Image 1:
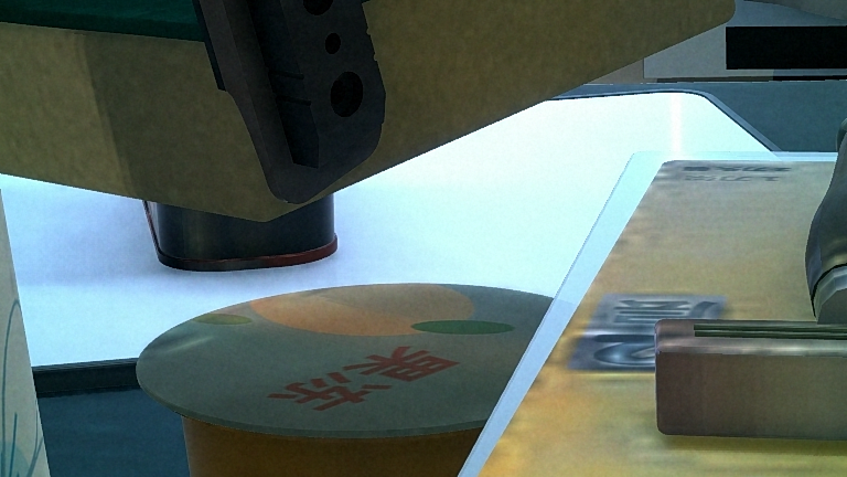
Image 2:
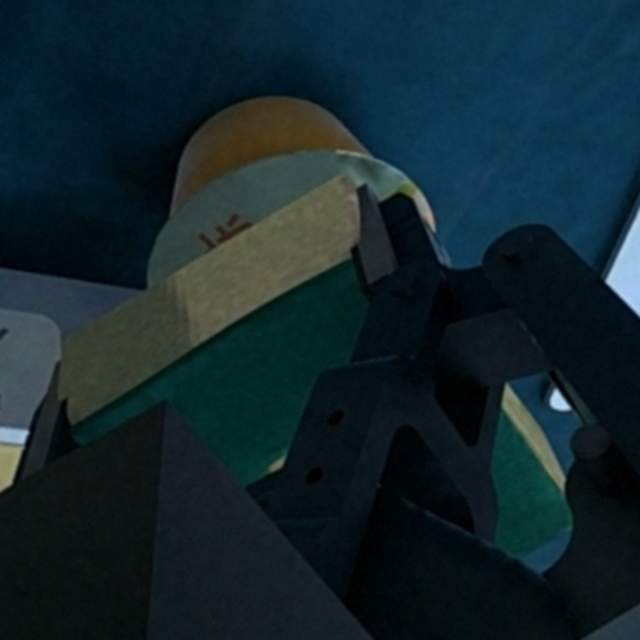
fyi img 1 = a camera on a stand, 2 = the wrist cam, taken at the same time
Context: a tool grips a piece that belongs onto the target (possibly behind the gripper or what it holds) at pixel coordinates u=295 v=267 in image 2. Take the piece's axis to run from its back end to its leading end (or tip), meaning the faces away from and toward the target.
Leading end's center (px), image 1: (358, 96)
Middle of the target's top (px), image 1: (381, 351)
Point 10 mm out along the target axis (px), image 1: (379, 293)
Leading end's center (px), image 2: (330, 389)
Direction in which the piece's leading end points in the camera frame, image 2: [-0.20, -0.54, 0.82]
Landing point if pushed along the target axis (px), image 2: (293, 262)
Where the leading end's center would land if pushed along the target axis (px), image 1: (369, 353)
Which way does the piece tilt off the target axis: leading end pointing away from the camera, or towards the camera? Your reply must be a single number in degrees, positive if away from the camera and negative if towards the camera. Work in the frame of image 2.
6
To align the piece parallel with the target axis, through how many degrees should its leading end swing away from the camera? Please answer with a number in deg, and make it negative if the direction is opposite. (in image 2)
-6
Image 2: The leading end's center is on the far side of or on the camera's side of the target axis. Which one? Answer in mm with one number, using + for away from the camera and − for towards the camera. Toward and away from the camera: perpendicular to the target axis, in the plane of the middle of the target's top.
-2.3
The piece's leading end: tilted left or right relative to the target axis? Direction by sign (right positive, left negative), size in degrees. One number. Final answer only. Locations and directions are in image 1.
5
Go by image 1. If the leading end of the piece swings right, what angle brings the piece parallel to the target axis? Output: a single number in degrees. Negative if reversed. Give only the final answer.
-5
